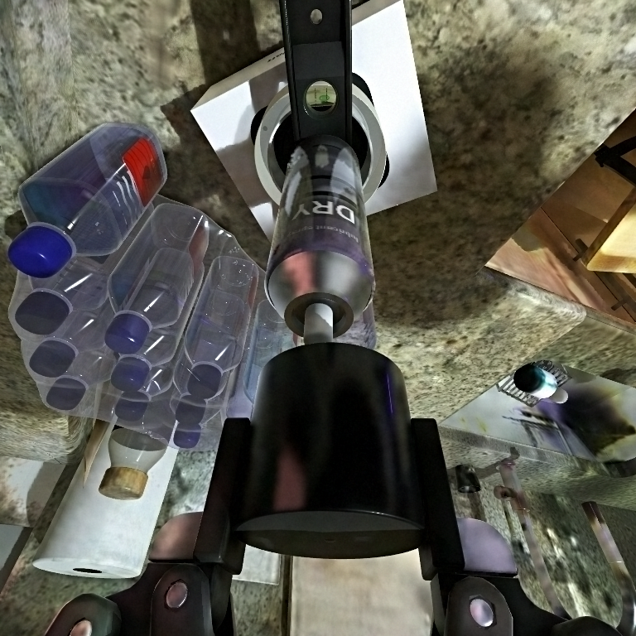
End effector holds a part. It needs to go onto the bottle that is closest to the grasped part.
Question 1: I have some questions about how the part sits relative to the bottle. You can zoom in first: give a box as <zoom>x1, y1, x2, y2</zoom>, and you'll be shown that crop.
<zoom>160, 290, 410, 540</zoom>
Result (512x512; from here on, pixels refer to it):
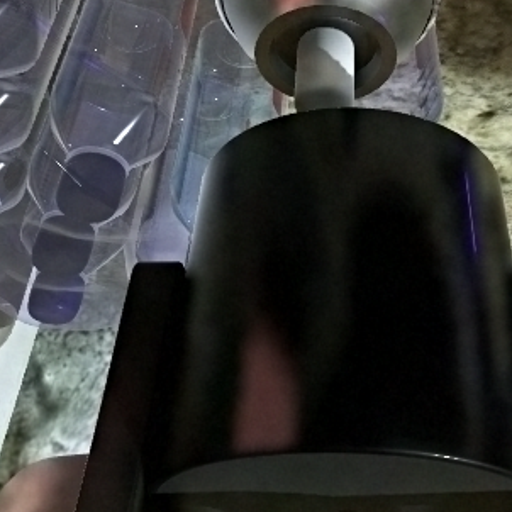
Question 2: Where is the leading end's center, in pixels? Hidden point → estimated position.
(350, 202)
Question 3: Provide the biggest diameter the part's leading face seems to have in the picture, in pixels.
300 px
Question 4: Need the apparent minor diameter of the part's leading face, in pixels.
167 px
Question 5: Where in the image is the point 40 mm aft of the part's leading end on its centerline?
(348, 457)
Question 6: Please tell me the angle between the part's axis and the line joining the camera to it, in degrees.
57.2 degrees
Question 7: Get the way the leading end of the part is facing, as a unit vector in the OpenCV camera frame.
[0.03, -0.72, 0.70]
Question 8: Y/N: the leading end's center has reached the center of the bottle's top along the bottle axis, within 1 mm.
No
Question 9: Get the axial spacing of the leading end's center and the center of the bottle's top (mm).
22.2 mm
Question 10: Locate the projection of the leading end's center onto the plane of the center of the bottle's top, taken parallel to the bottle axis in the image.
(349, 104)
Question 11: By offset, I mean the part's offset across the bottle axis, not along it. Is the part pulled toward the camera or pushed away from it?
pulled
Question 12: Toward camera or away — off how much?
1.6 mm toward the camera.
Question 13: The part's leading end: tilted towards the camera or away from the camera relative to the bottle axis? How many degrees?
Away, 0.6 degrees
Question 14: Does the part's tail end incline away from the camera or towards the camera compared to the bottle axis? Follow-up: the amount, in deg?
Towards, 0.6 degrees
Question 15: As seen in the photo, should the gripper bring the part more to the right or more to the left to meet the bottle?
It should bring it more to the left.
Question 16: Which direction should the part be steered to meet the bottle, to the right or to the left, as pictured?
It should be steered to the left.
